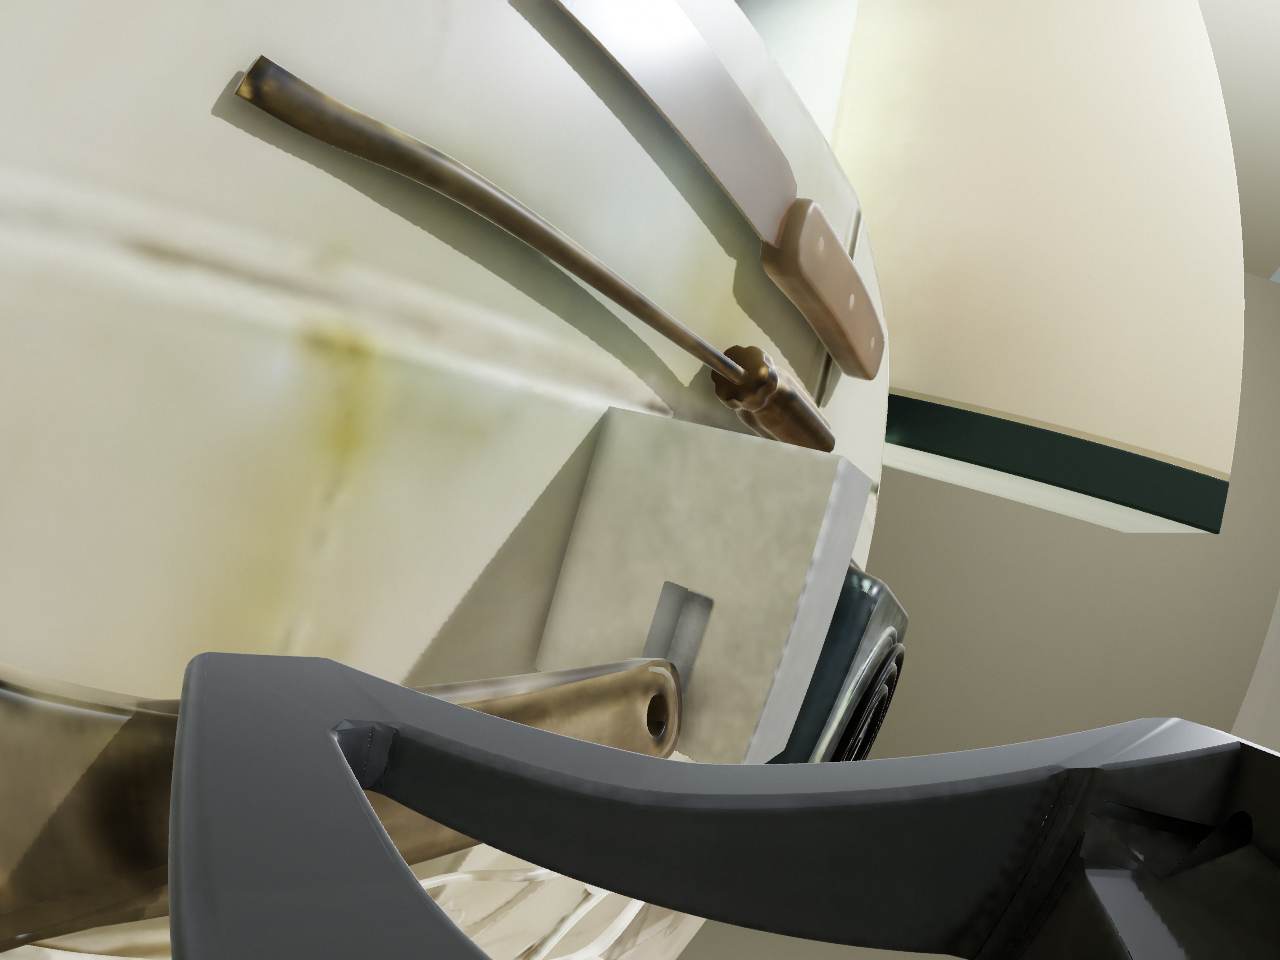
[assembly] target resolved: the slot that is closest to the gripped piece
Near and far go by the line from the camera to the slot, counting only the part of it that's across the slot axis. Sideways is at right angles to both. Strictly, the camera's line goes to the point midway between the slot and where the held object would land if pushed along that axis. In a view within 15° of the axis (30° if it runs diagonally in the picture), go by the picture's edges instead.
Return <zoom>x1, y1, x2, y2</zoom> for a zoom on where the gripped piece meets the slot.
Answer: <zoom>460, 520, 890, 950</zoom>
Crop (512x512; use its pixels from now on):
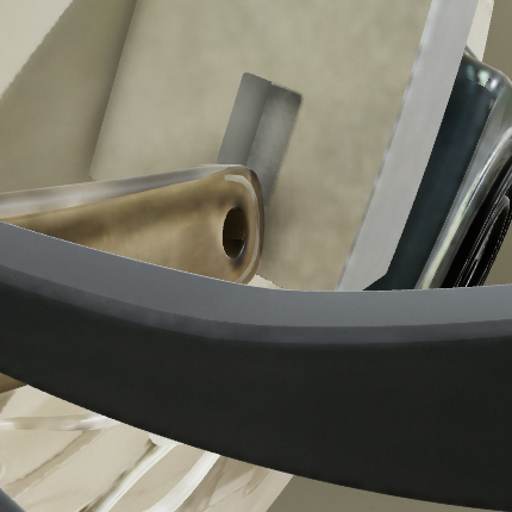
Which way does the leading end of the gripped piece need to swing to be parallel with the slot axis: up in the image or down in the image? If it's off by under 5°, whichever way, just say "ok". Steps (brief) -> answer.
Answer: Leading end at (246, 220)
30 mm back along its center line: (155, 245)
If it were straight, that would be at (138, 249)
The difference has a component of 2.2 px up in the image
At about 6.74 px/mm, that's 2.2 / 6.74 = 0.3 mm
Its tail end leans asin(0.3 / 30) = 1° that way, so its leading end points down in the image
Answer: ok
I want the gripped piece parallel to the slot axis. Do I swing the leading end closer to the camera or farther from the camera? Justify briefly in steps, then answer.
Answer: Leading end at (246, 220)
30 mm back along its center line: (155, 245)
If it were straight, that would be at (138, 249)
The difference has a component of 17.0 px closer to the camera
At about 5.2 px/mm, that's 17.0 / 5.2 = 3.3 mm
Its tail end leans asin(3.3 / 30) = 6° that way, so its leading end points farther from the camera
Answer: Closer
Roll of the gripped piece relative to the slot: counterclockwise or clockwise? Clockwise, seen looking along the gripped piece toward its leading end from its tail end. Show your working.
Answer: Across its leading end, its midline runs from (246, 254) to (246, 184)
Matched to the slot, that would run from (234, 251) to (258, 187)
So it's rolled about 21° counterclockwise
Answer: Counterclockwise
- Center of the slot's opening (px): (252, 150)
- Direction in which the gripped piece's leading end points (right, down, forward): [0.47, 0.21, 0.86]
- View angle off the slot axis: 31°
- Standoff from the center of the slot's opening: 5.8 mm
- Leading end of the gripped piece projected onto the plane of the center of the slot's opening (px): (262, 215)
